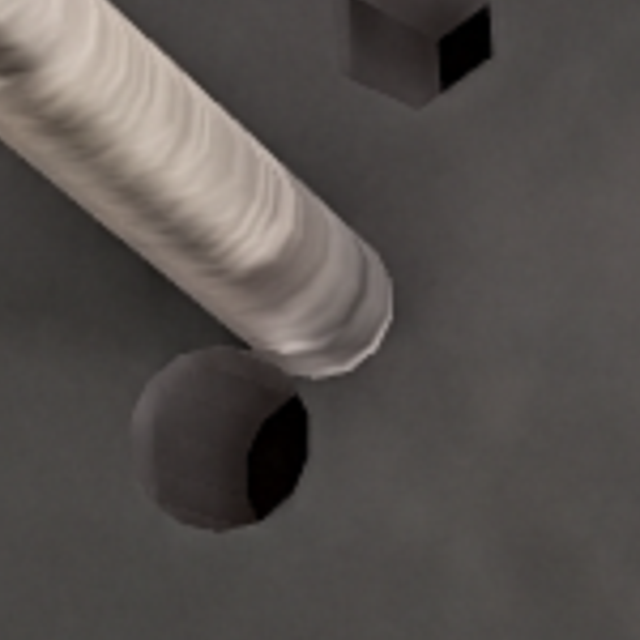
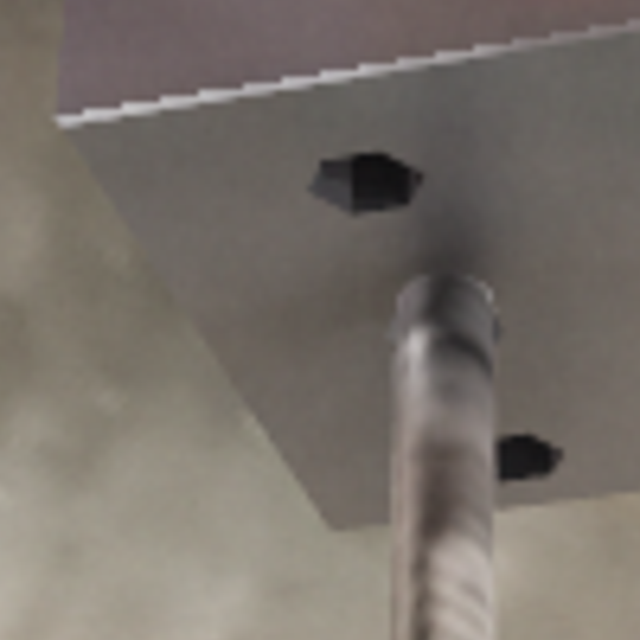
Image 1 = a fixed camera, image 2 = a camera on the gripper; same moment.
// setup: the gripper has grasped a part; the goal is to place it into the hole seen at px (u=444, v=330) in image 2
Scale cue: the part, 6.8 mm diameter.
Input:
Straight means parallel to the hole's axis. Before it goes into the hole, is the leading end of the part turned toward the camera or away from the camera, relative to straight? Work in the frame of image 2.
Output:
away
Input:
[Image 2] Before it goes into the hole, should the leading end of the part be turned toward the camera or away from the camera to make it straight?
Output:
toward
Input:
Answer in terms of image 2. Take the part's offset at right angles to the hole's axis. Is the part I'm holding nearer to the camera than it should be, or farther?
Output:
It's nearer than it should be.
